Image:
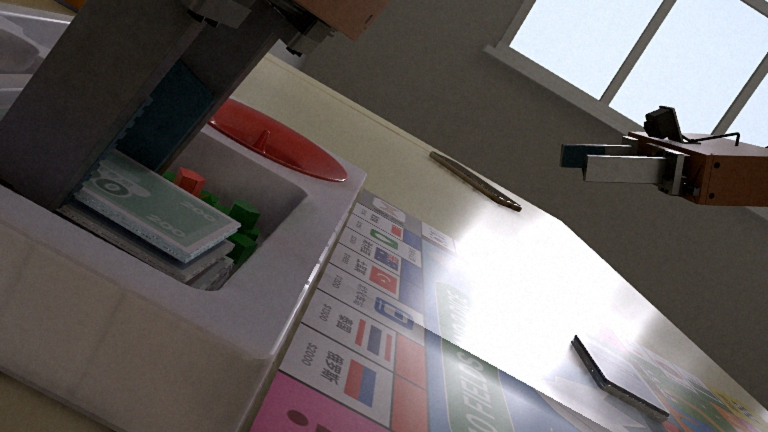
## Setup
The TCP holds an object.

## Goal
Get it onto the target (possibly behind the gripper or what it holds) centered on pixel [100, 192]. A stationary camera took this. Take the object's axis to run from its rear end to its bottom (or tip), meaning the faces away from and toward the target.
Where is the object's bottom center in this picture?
(102, 180)
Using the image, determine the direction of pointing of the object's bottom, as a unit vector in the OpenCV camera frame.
[-0.50, 0.84, 0.23]
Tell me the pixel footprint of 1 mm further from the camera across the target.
1.2
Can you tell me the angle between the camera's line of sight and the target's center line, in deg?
68
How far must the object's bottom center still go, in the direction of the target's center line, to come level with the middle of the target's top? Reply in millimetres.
2.9 mm
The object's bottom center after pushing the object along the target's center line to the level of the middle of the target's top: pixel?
(99, 187)
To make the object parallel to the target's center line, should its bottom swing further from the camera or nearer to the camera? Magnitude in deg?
1° nearer
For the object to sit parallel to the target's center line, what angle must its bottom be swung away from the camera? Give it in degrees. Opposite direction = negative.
-1
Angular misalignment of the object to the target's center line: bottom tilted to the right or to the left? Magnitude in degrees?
0°
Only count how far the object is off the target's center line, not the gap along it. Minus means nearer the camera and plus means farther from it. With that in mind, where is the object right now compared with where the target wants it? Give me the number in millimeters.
+3.2 mm
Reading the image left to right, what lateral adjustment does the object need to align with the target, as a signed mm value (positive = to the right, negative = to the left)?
+1.0 mm
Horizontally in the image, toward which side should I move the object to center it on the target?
The right.
